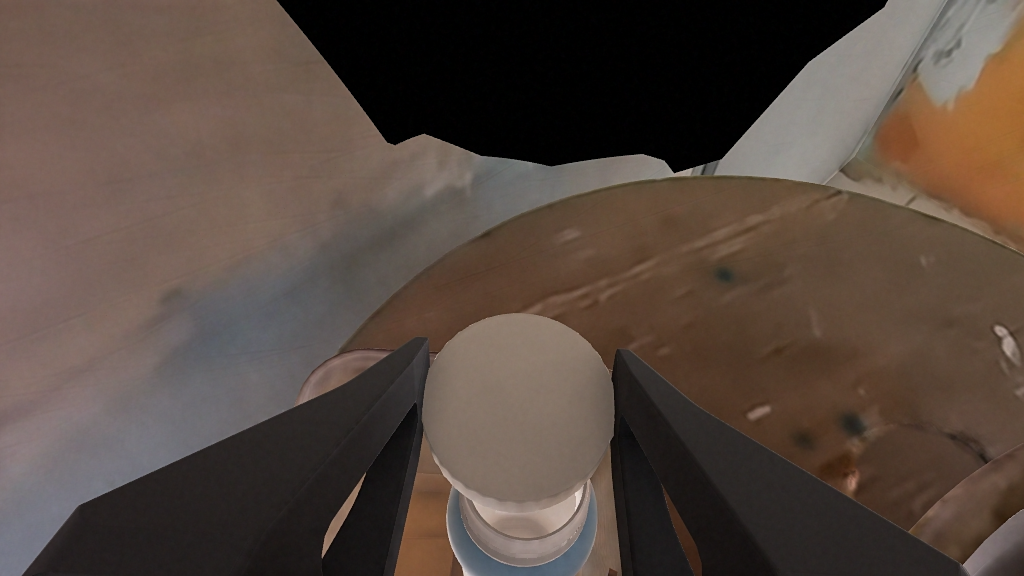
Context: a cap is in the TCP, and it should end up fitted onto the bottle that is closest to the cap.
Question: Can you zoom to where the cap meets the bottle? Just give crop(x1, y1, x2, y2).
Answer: crop(360, 236, 700, 576)
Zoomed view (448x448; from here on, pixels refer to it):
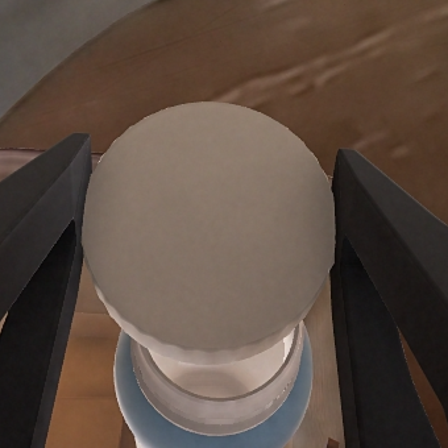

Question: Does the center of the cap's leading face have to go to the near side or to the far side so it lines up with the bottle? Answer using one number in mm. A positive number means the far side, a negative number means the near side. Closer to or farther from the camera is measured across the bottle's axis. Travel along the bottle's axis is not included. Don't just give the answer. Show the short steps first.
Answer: Leading end at (207,240), bottle at (218,316)
Gap along the axis ≈ 34.4 mm
Pushed straight on, it lands at (203,304)
Its miss has a component of 10.1 px to the far side
Scale that way ≈ 4.8 px/mm
Offset = 10.1 / 4.8 = 2.1 mm
=> -2.1

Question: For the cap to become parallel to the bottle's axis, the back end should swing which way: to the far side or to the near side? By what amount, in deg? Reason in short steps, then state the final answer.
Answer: If it were straight, the cap would be seen about 22° from end-on
It's seen about 17° from end-on
Its back end leans 22 - 17 = 5° to the near side, so its leading end points to the far side
=> 5 degrees to the far side
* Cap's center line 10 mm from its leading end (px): (208,222)
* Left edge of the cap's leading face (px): (89,229)
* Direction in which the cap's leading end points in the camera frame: [-0.01, 0.48, 0.88]
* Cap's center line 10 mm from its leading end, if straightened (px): (208,216)
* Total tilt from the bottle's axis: 6 degrees
